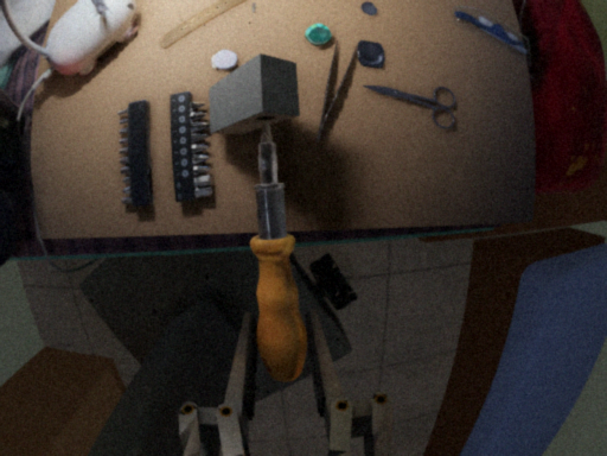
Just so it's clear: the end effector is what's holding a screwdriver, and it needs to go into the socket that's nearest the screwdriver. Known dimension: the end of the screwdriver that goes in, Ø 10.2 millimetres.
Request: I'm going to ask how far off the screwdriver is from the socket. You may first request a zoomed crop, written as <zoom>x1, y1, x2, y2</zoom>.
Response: <zoom>200, 80, 320, 200</zoom>
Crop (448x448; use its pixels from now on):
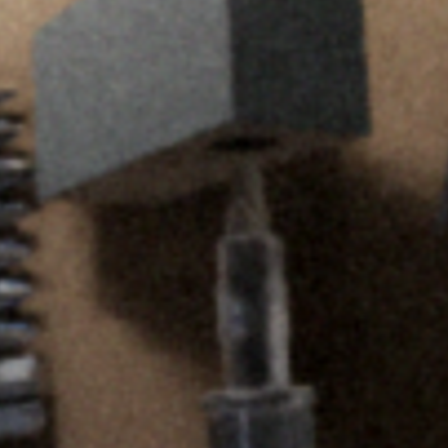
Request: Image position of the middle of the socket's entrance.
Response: [244, 144]
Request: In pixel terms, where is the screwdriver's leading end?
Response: [244, 152]
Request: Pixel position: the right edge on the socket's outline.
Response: [280, 142]
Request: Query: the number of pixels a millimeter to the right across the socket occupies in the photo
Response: 6.2
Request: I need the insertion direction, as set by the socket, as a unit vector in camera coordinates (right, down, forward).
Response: [-0.07, -0.98, -0.19]
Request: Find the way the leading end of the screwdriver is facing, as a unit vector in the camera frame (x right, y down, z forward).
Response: [-0.05, -0.98, -0.20]
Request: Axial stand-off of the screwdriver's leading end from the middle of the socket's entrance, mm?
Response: 1.8 mm
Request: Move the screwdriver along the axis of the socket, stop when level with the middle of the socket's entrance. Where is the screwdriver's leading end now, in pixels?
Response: [244, 141]
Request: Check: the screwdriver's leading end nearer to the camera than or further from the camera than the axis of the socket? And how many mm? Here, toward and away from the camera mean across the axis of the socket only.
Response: Can't tell exactly from this view: somewhere between 14.0 mm nearer and 0.0 mm. A closer look or another angle would help.
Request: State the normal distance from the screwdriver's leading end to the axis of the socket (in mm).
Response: 2.5 mm
